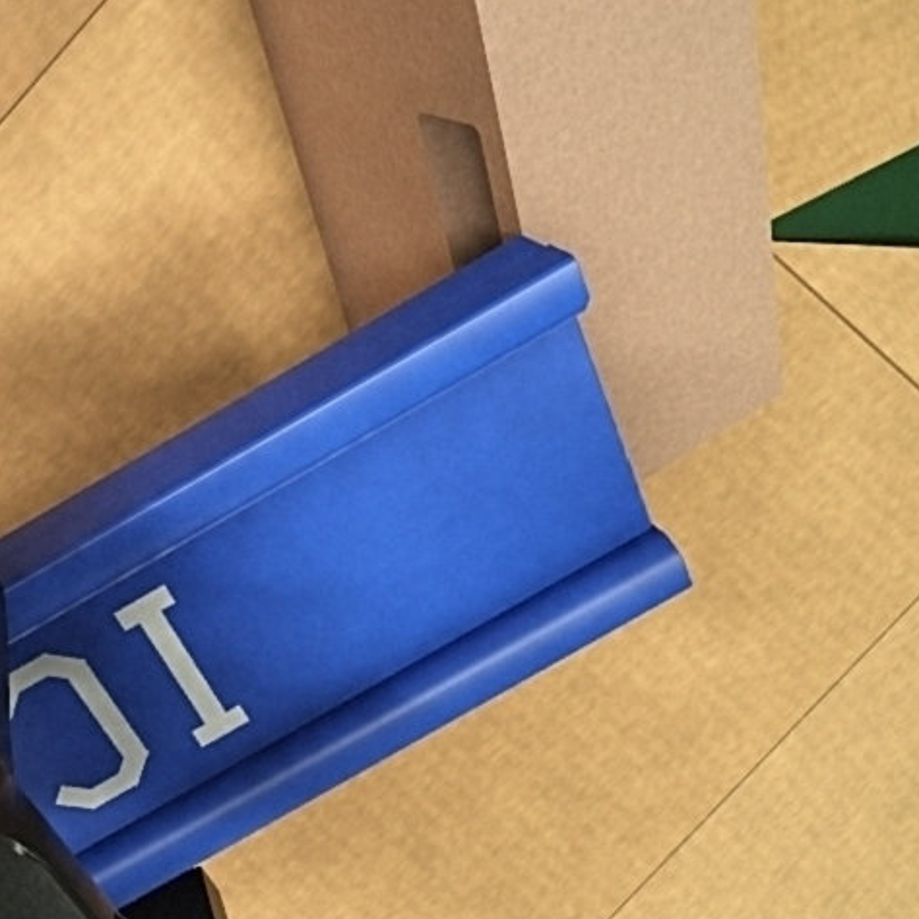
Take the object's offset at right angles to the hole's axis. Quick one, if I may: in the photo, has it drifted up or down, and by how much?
Down, 27 mm
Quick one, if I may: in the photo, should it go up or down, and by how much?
Up, 27 mm
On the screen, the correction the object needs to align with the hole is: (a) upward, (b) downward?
(a) upward
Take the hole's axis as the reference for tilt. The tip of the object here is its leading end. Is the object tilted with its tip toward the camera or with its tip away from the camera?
It's tilted 11° with its tip toward the camera.
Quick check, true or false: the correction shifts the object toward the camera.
False
